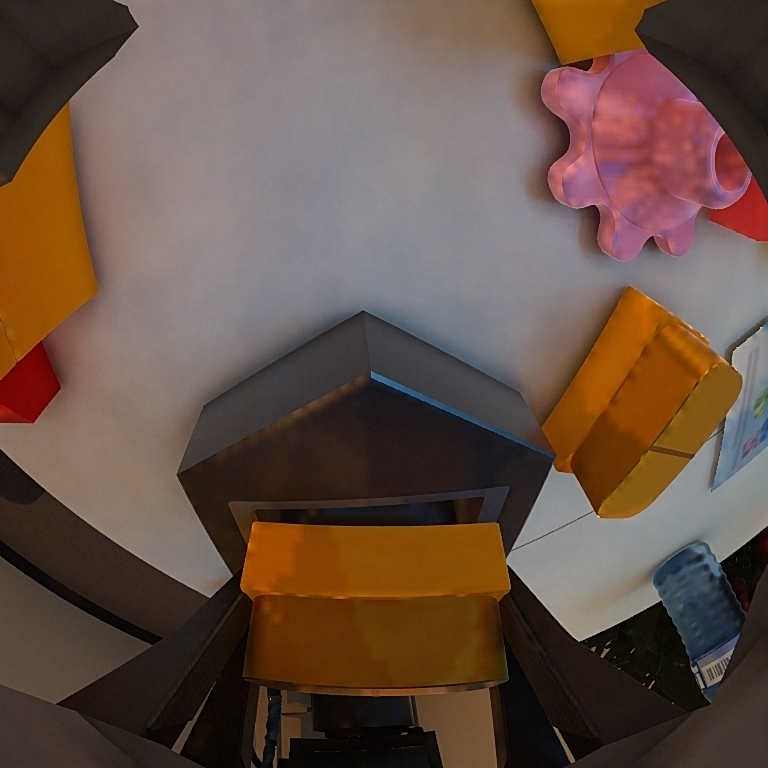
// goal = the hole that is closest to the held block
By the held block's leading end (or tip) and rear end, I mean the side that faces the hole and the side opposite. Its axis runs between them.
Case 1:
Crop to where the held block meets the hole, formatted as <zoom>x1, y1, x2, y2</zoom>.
<zoom>50, 308, 510, 768</zoom>
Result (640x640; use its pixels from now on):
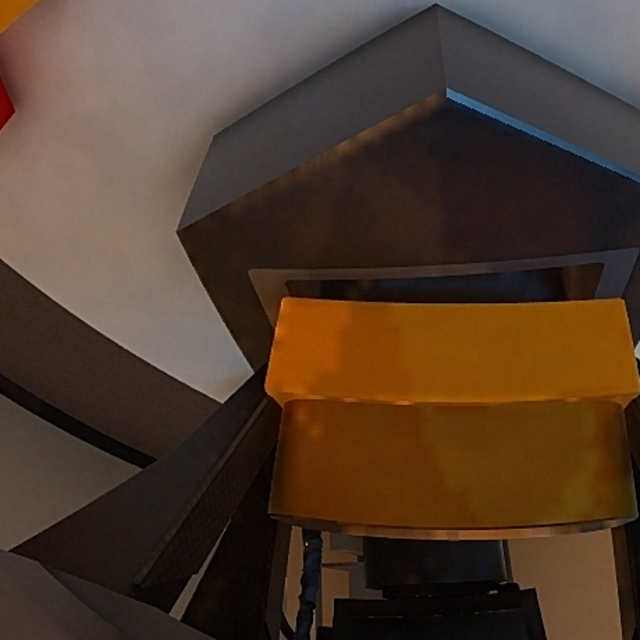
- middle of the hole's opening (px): (447, 319)
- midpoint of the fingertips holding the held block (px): (453, 381)
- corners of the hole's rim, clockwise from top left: (283, 280), (606, 261), (577, 340), (314, 357)
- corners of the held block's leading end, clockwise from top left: (281, 295), (625, 296), (591, 362), (317, 361)
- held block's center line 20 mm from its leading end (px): (453, 434)
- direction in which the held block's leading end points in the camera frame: [-0.01, -0.64, 0.77]
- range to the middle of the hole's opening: 11.6 cm
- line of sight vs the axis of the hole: 58.1°
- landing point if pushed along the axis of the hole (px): (450, 309)
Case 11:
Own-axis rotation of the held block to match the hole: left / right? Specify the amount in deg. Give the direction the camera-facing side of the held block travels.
1.0° right
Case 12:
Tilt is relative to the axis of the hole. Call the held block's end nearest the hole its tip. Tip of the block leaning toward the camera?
Yes
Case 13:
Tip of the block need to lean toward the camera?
No
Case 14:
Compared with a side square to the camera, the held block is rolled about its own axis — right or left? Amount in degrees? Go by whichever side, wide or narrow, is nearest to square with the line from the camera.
0.7° left
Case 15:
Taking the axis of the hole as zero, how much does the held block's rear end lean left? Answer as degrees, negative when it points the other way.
5.4
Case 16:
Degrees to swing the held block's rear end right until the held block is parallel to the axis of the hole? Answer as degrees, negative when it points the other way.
5.4
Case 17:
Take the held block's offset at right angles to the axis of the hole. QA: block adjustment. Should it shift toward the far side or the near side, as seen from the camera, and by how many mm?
Far side, 3.9 mm
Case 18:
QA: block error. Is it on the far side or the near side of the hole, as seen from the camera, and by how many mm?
Near side, 3.9 mm
